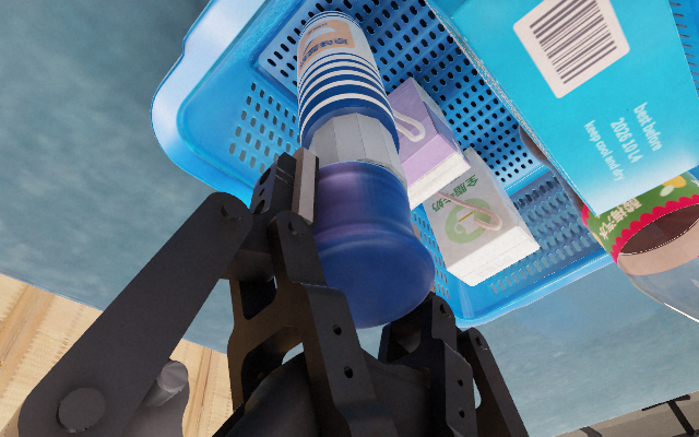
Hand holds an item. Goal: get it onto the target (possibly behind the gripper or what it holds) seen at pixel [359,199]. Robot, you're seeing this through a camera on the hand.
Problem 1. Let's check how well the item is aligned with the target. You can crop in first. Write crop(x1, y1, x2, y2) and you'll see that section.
crop(240, 90, 460, 310)
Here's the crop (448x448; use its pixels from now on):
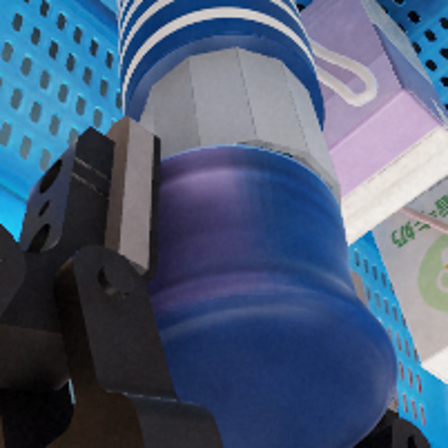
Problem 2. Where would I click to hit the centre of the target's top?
(243, 223)
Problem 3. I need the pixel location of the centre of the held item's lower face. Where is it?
(221, 247)
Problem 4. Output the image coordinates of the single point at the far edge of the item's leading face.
(236, 327)
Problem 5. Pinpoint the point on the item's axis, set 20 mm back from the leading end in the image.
(231, 324)
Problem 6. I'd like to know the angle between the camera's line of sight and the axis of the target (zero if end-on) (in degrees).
42
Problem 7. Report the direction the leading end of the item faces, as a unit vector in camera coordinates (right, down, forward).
[-0.09, -0.68, 0.73]
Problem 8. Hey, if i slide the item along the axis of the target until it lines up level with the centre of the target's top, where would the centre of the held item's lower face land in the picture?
(216, 214)
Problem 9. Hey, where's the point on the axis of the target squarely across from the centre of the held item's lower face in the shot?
(249, 256)
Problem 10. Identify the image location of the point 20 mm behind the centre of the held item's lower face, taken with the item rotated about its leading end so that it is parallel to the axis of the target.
(232, 325)
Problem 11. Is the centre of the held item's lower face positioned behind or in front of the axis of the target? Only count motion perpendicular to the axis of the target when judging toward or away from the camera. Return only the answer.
in front
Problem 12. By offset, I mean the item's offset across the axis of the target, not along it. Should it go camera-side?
No.
